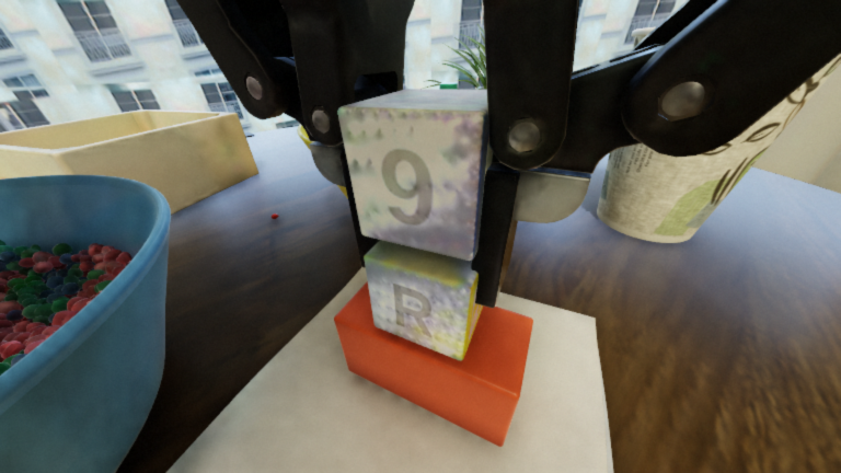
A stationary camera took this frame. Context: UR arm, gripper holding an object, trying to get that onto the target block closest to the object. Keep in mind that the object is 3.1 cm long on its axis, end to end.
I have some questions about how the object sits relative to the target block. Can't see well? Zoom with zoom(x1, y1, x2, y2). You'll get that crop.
zoom(230, 0, 570, 340)
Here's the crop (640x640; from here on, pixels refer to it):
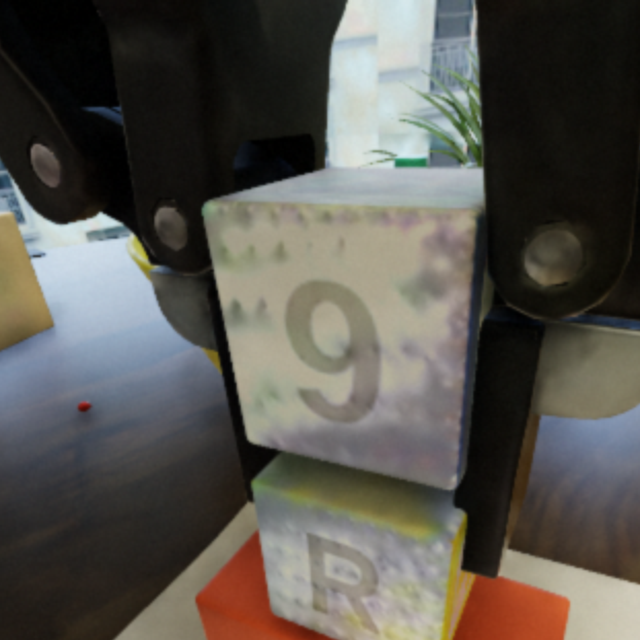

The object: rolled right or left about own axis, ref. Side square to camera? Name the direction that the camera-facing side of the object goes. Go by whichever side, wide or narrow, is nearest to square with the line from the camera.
left

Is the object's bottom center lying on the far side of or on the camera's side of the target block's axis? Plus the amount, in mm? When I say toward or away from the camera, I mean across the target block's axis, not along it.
2.3 mm to the far side

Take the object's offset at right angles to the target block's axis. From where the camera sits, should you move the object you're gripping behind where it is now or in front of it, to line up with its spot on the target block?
In front

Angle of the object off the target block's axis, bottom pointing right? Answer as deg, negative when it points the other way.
1

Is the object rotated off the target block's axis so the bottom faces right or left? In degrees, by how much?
1° right
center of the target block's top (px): (386, 449)
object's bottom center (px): (386, 413)
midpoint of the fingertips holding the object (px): (388, 504)
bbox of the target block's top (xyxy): [246, 388, 507, 542]
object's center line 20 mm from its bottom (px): (384, 276)
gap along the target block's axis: 4.9 mm
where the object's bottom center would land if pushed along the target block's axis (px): (386, 440)
